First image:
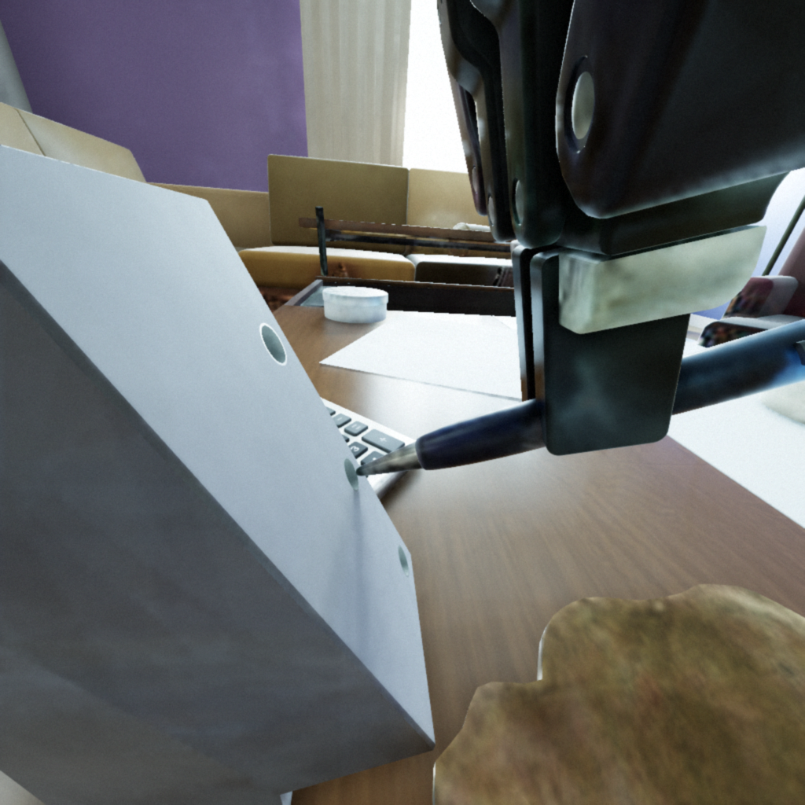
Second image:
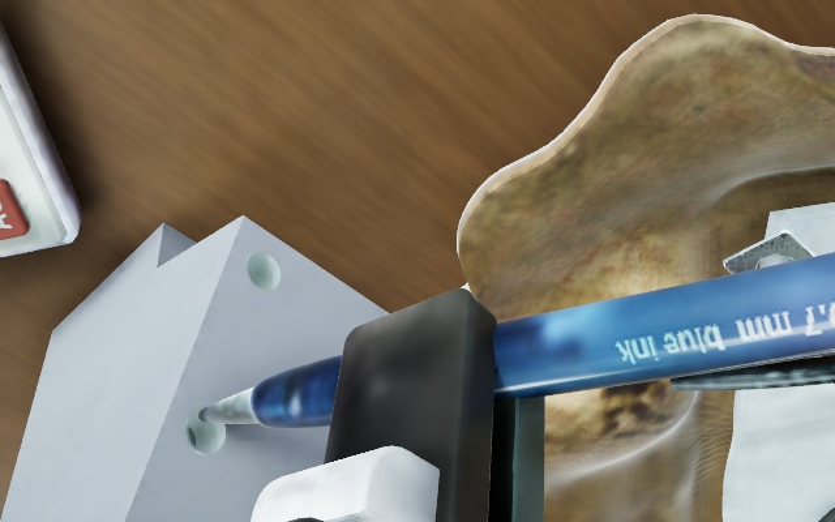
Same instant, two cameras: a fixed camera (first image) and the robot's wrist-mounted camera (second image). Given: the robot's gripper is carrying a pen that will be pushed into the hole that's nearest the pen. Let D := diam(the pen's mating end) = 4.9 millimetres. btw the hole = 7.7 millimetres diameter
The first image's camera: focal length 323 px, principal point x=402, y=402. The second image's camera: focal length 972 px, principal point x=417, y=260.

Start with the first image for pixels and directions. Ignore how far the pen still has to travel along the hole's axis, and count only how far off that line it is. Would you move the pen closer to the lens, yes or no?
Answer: Yes
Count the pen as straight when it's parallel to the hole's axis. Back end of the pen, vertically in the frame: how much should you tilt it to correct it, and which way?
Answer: 5°, up
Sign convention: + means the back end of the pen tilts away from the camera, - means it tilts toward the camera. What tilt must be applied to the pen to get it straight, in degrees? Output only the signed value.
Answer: +8
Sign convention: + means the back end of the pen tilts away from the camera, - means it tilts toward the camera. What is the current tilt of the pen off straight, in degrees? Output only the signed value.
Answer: -8
